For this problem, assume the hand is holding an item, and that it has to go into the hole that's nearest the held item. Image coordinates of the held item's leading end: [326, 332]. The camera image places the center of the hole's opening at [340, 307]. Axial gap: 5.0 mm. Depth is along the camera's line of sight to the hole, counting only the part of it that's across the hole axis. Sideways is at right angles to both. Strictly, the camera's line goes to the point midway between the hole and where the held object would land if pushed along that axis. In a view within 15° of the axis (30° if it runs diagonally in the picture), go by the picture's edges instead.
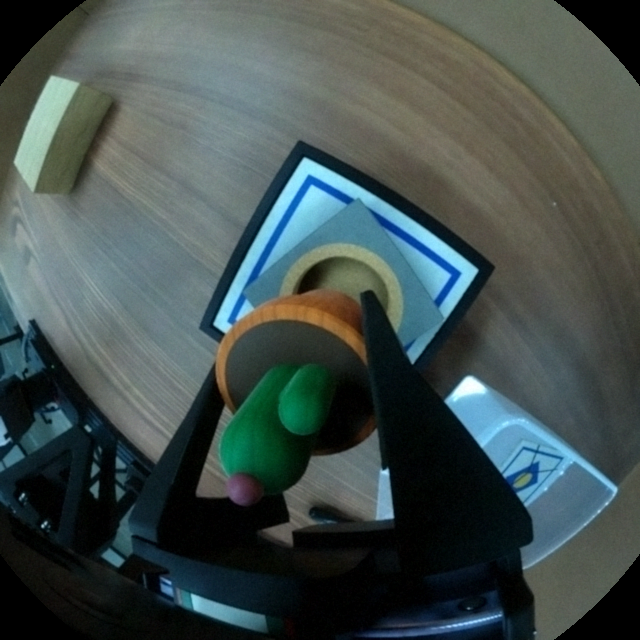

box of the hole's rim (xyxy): [290, 256, 390, 354]
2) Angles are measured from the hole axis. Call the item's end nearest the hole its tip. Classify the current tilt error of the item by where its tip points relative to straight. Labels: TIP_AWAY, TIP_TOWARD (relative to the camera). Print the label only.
TIP_TOWARD
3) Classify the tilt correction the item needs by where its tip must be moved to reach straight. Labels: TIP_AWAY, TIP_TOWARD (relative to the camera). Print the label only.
TIP_AWAY
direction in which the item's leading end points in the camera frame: [0.20, -0.31, 0.93]
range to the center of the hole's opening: 13.7 cm
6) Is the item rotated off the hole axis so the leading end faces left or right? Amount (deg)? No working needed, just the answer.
right, 1.3°
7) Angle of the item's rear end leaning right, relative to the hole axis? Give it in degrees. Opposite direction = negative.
-1.3
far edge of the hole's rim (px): [321, 350]
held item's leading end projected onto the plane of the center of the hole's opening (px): [327, 329]
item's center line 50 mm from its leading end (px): [299, 384]
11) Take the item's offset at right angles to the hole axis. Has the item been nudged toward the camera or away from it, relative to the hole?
Away from it
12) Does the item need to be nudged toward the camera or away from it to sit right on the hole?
Toward it
